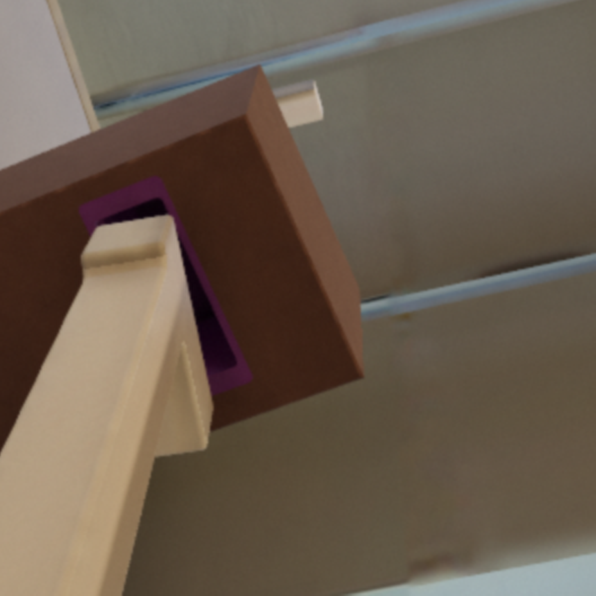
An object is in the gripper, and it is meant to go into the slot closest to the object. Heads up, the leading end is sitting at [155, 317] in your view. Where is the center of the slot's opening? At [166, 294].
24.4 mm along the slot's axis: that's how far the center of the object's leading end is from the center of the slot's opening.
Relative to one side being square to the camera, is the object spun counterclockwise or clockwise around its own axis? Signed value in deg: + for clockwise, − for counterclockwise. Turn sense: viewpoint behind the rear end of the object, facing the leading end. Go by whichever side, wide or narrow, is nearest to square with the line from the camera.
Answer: -27

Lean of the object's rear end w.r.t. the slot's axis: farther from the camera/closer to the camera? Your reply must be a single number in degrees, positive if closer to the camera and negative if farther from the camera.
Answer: 1

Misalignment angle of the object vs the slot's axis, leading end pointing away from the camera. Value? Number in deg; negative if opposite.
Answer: 1

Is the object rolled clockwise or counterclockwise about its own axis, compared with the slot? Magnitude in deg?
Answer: 13 deg clockwise

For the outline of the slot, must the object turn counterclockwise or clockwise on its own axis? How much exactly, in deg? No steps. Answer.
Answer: 13 deg counterclockwise

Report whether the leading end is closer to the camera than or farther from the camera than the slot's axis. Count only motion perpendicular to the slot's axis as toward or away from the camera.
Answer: Closer

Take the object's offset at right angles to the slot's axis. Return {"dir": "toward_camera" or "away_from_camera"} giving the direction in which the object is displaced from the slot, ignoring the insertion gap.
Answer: {"dir": "toward_camera"}
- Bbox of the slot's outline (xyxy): [92, 195, 239, 389]
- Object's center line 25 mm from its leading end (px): [136, 379]
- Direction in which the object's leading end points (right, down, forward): [0.07, -0.19, 0.98]
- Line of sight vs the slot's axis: 26 deg
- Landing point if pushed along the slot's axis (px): [172, 267]
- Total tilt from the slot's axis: 1 deg
